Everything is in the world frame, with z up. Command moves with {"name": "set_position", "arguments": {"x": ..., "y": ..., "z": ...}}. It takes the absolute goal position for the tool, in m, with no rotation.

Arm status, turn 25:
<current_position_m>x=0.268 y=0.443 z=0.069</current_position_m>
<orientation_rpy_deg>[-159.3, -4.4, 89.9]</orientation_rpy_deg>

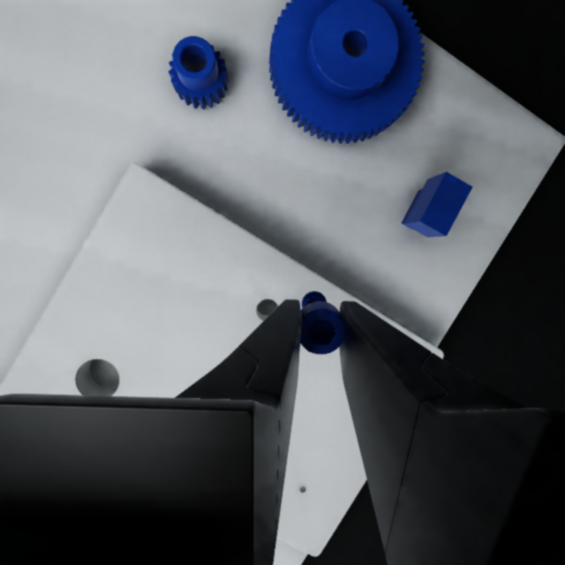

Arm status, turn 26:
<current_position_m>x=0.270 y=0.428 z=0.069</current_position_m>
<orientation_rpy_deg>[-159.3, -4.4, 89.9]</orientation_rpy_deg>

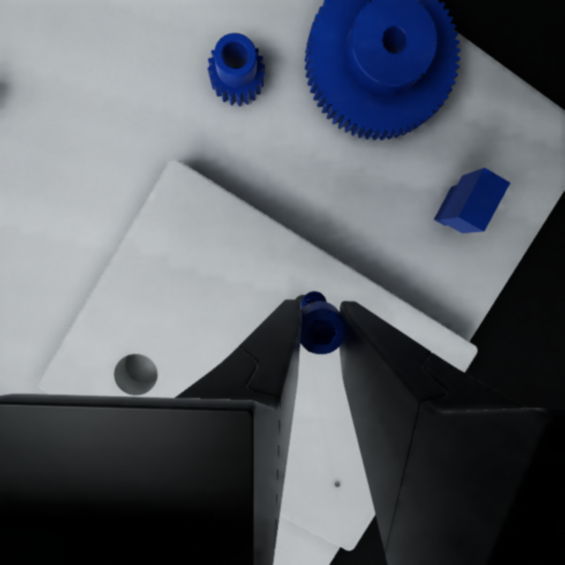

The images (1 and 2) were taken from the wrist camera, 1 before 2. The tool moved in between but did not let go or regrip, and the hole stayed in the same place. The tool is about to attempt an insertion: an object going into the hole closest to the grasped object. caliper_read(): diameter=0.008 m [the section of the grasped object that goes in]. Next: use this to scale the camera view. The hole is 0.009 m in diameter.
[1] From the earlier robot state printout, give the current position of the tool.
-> x=0.270 y=0.428 z=0.069
